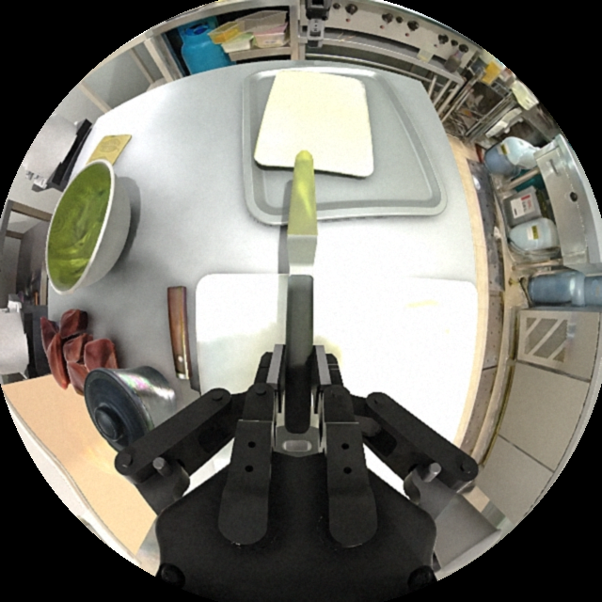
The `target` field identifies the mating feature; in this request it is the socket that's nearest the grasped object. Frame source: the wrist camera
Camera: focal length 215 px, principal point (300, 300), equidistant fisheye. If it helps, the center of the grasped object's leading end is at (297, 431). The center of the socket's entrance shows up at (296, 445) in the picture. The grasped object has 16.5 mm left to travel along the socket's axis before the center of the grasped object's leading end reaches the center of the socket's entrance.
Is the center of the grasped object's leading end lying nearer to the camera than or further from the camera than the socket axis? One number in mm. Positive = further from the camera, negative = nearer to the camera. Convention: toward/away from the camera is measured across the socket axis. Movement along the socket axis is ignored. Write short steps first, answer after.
Leading end at (297, 431), socket at (296, 445)
Gap along the axis ≈ 16.5 mm
Pushed straight in, it lands at (296, 449)
Its miss has a component of 3.5 px nearer to the camera
Scale that way ≈ 0.82 px/mm
Offset = 3.5 / 0.82 = 4.3 mm
=> -4.3

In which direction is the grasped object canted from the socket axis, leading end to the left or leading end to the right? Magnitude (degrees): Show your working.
Leading end at (297, 431)
50 mm back along its center line: (298, 363)
If it were straight, that would be at (298, 363)
The difference has a component of 0.1 px to the right
At about 1.66 px/mm, that's 0.1 / 1.66 = 0.1 mm
Its tail end leans asin(0.1 / 50) = 0° that way
=> 0°
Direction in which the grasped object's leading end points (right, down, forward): [-0.02, 1.00, 0.01]
